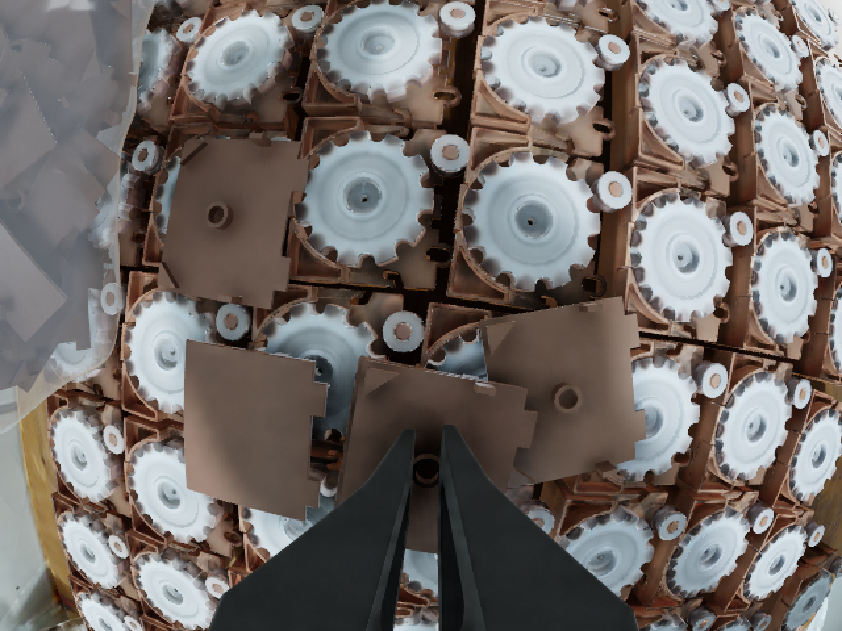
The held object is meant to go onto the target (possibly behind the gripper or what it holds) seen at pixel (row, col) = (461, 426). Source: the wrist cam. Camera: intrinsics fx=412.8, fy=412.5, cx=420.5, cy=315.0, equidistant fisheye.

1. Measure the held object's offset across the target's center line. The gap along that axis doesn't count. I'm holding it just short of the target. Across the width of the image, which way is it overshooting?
To the right.

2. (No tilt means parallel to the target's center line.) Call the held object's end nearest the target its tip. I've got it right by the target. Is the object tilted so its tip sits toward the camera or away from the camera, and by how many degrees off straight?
Tip away from the camera, 4°

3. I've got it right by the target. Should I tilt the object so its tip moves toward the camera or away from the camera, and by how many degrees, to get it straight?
Tip toward the camera, 4°

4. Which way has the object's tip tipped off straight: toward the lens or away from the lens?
Away from the lens, by 4°.
